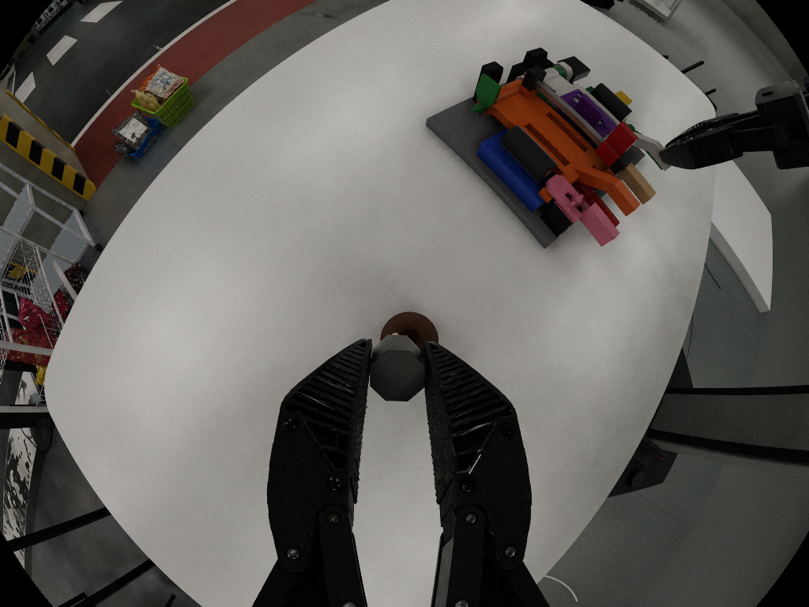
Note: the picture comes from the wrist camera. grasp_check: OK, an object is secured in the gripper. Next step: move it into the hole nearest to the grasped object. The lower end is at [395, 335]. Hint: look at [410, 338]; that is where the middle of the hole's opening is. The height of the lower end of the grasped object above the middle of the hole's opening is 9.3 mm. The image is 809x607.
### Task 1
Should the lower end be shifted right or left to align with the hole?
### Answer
right
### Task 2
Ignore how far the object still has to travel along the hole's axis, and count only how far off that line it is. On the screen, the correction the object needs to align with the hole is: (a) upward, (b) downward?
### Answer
(b) downward
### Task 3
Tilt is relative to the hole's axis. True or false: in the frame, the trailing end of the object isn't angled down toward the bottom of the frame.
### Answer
False
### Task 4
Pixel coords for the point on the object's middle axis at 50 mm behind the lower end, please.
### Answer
[396, 361]
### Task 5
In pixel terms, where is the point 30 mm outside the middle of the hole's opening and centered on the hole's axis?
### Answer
[413, 334]
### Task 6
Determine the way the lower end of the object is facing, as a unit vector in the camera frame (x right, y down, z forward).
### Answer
[-0.04, -0.14, 0.99]
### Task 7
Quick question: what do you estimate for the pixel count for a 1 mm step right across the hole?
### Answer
1.6
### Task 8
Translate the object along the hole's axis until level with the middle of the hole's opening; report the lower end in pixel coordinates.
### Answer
[395, 337]
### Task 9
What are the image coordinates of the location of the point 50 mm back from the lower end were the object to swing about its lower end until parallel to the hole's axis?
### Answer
[395, 325]
